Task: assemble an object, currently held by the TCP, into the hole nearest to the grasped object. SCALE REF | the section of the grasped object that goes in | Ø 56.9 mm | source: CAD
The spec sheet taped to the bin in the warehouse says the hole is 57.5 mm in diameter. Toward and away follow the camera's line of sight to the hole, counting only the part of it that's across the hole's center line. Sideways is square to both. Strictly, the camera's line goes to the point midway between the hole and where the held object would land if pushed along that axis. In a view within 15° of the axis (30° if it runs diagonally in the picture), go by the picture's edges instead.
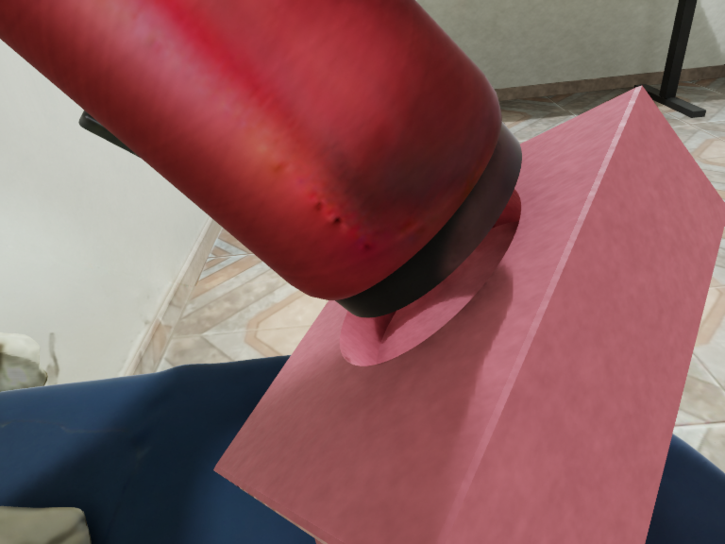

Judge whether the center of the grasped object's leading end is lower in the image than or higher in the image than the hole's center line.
Higher
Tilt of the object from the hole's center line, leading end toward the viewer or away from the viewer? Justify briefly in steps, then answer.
If it were straight, the object would be seen about 72° from end-on
It's seen about 66° from end-on
Its rear end leans 72 - 66 = 6° toward the viewer, so its leading end points away from the viewer
So: Away
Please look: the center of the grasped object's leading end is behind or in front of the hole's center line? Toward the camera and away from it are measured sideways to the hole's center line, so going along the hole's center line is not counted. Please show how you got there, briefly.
Leading end at [422, 220], hole at [421, 269]
Gap along the axis ≈ 11.9 mm
Pushed straight in, it lands at [456, 256]
Its miss has a component of 15.3 px toward the viewer
Scale that way ≈ 1.65 px/mm
Offset = 15.3 / 1.65 = 9.3 mm
So: In front
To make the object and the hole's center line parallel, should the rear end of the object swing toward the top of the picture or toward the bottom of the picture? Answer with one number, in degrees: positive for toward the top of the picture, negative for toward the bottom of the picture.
2
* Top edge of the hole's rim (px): [507, 184]
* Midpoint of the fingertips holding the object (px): [229, 57]
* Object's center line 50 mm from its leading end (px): [239, 47]
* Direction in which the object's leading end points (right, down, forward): [0.71, 0.59, 0.38]
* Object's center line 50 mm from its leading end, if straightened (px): [247, 42]
